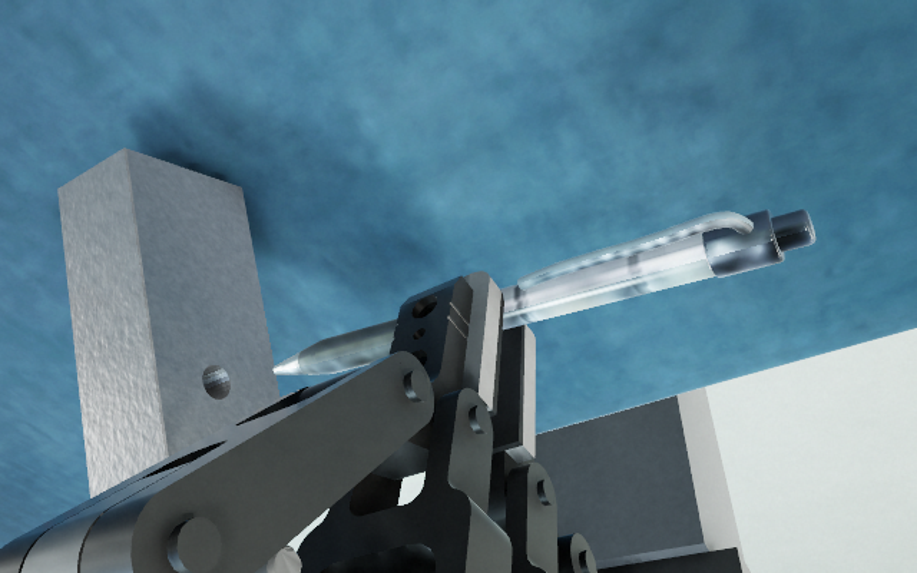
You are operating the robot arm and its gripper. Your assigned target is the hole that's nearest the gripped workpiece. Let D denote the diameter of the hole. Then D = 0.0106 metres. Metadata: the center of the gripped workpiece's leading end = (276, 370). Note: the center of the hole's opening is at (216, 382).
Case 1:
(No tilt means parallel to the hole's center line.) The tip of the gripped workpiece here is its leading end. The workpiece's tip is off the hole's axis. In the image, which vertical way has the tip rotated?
Up

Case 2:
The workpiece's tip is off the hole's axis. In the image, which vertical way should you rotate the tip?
Down

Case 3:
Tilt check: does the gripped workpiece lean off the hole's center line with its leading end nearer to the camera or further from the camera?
Further

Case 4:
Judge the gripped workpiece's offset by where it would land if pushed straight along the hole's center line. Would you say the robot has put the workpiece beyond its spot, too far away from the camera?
Yes

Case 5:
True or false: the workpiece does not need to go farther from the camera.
True

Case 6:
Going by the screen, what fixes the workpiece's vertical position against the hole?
Bring it higher

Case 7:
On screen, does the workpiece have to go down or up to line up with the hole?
Up

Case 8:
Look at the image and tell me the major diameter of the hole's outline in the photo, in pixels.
36

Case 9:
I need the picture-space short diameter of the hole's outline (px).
27

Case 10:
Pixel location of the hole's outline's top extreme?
(210, 365)

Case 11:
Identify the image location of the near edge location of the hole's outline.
(203, 386)

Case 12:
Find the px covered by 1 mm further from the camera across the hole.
2.5

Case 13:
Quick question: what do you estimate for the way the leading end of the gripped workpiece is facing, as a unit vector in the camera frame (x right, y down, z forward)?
[-0.82, 0.25, 0.52]

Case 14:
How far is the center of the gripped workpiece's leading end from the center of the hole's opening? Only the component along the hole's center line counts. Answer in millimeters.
20.6 mm

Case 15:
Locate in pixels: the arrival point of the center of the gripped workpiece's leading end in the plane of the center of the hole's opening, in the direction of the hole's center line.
(225, 389)

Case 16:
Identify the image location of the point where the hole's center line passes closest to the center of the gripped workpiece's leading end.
(268, 362)
